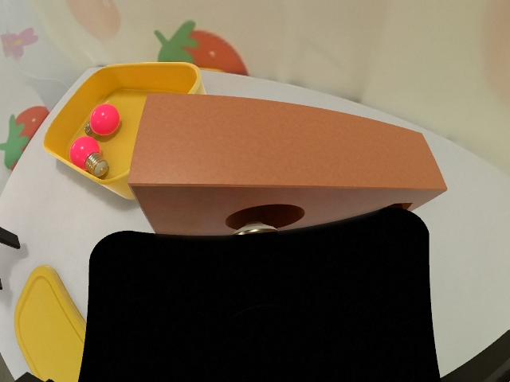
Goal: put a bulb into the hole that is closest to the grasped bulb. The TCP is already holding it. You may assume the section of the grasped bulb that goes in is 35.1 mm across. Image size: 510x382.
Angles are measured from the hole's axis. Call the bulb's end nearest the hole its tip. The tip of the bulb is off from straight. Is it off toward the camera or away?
toward

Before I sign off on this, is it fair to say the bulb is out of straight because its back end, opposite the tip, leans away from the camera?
Yes

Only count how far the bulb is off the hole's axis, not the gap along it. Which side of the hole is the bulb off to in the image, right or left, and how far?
Left, 5 mm

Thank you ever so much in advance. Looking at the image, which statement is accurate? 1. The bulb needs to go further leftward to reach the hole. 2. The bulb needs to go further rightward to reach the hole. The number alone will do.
2
